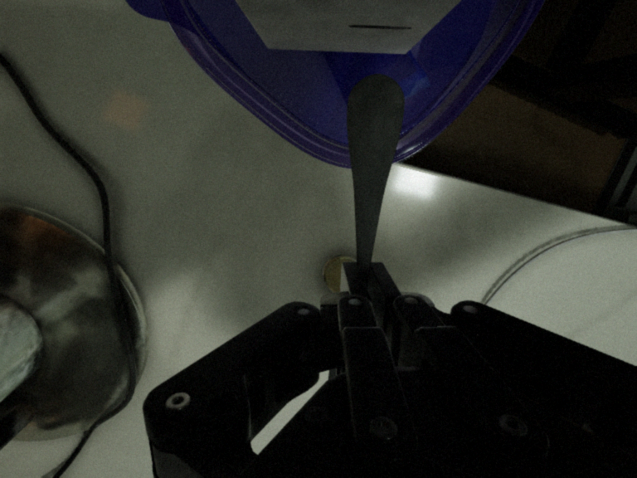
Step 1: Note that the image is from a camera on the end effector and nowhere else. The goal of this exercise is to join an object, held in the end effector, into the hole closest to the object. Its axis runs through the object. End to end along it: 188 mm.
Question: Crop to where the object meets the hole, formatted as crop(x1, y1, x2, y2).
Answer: crop(220, 0, 560, 340)
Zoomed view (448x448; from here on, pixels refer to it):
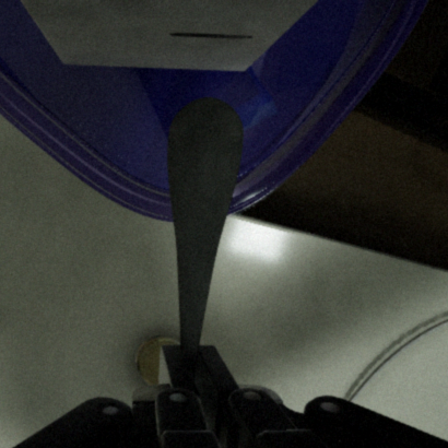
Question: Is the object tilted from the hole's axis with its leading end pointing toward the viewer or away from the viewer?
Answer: toward
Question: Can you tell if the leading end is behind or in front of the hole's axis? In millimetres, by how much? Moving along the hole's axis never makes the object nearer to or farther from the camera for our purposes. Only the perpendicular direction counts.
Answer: in front, 5 mm
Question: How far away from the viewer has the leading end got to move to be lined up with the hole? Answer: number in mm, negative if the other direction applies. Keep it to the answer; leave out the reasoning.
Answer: 5
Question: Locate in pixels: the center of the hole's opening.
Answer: (211, 35)
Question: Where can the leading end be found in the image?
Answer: (209, 97)
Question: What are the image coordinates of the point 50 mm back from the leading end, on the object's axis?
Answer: (195, 266)
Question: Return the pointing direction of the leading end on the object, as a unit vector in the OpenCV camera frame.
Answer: [0.03, -0.93, -0.36]
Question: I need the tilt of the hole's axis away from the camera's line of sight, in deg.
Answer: 76 deg
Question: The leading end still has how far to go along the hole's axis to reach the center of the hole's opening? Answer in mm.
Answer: 17 mm
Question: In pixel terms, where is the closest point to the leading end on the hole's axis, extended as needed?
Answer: (206, 100)
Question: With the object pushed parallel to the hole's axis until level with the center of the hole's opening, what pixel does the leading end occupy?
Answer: (214, 30)
